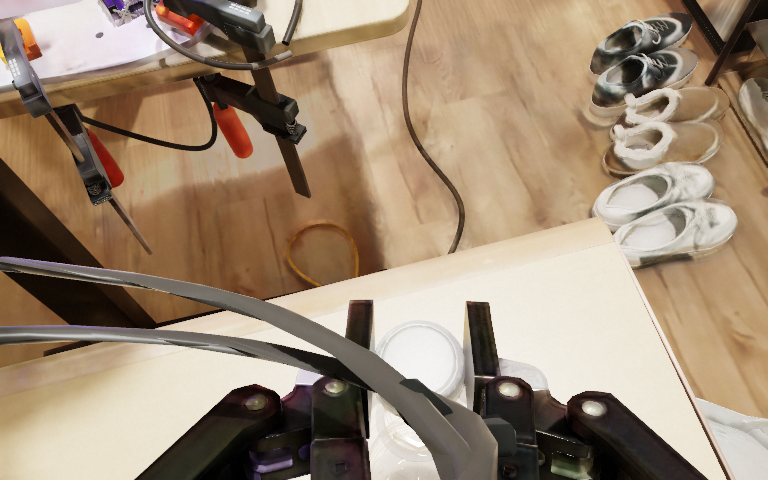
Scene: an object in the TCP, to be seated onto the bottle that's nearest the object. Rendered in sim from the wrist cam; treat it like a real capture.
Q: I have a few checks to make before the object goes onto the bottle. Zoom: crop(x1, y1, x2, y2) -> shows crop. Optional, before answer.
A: crop(360, 290, 550, 480)
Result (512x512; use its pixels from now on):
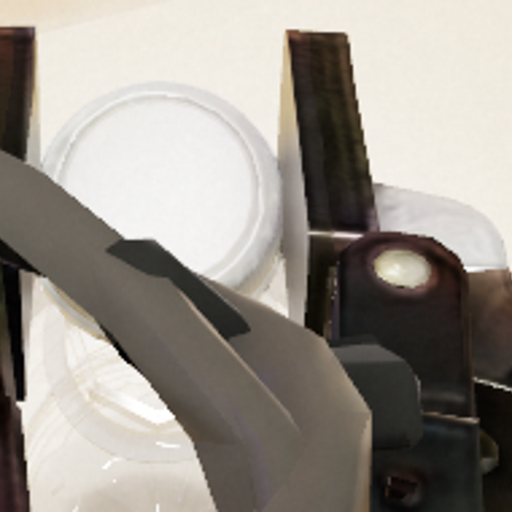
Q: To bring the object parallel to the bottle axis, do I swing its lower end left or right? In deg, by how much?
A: 0.9 degrees right
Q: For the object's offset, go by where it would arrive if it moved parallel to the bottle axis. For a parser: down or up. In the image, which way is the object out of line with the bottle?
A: up
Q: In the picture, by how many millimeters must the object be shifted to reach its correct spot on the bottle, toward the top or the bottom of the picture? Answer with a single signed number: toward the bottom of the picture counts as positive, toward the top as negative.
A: +4 mm
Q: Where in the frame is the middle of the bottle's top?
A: (161,321)
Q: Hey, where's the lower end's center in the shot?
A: (156,219)
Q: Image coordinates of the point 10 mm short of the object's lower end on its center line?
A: (157,195)
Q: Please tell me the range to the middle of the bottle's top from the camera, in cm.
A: 23.8 cm
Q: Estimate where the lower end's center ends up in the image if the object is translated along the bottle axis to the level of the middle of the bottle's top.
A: (157,290)
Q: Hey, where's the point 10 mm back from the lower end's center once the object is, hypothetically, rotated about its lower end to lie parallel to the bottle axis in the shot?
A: (156,192)
